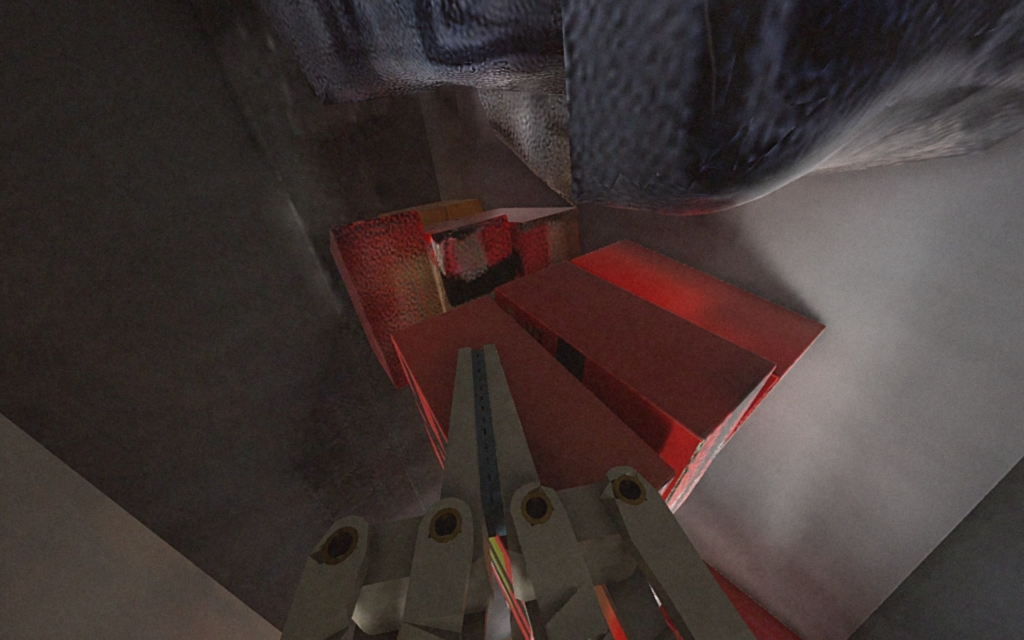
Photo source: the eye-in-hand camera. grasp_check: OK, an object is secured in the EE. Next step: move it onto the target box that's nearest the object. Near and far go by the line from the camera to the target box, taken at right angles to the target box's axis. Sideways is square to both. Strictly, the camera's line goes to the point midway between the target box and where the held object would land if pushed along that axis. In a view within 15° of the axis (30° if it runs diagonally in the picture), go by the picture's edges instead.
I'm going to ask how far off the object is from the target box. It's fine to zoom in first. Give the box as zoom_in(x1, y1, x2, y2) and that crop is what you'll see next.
zoom_in(410, 140, 910, 640)
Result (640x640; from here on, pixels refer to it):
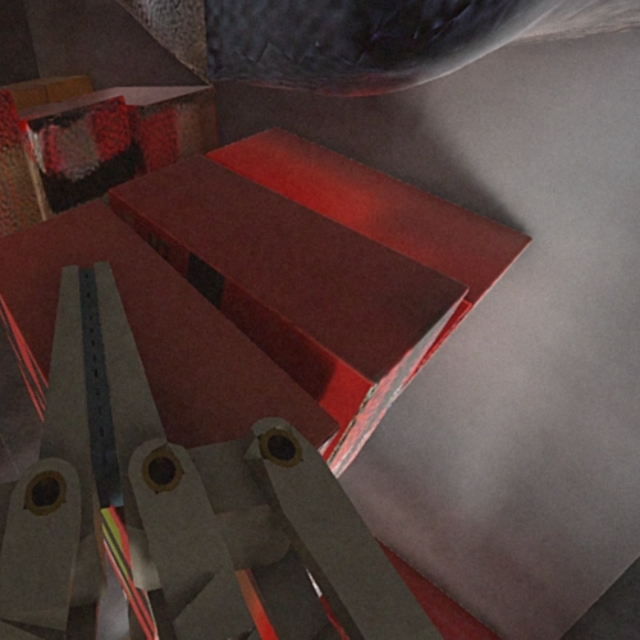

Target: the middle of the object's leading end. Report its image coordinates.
(178, 371)

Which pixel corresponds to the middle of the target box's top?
(191, 361)

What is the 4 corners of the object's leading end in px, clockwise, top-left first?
(99, 197), (343, 424), (260, 549), (115, 351)

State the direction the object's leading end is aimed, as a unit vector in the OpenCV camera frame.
[0.84, -0.37, 0.41]

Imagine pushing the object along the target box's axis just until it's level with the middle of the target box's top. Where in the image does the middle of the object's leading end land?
(187, 366)

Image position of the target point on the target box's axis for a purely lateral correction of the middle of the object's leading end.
(183, 367)

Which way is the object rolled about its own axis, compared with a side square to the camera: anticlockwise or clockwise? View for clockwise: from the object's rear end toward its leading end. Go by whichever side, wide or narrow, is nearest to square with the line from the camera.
anticlockwise

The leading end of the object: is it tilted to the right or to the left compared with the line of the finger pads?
right

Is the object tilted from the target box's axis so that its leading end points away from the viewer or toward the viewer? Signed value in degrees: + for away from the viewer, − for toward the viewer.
-3

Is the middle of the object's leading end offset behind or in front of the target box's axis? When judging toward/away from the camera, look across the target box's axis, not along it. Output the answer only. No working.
behind

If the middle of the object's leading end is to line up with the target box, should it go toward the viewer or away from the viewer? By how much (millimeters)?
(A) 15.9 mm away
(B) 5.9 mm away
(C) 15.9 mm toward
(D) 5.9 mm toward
D

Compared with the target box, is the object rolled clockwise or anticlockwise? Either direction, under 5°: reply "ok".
ok

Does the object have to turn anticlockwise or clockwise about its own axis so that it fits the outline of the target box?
anticlockwise

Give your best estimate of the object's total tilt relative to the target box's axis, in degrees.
3°
